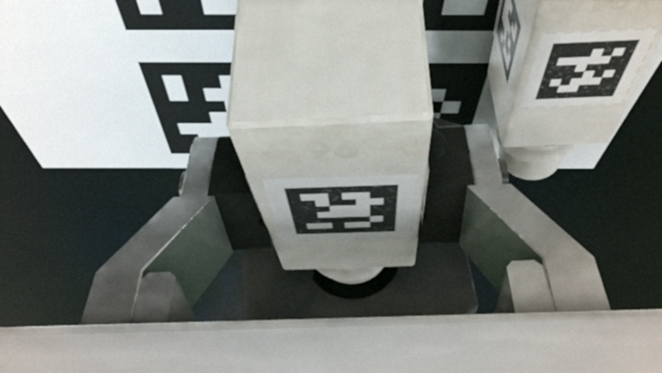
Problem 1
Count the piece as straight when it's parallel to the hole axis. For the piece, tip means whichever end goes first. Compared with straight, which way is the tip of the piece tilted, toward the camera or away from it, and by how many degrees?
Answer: Away from the camera, 5°
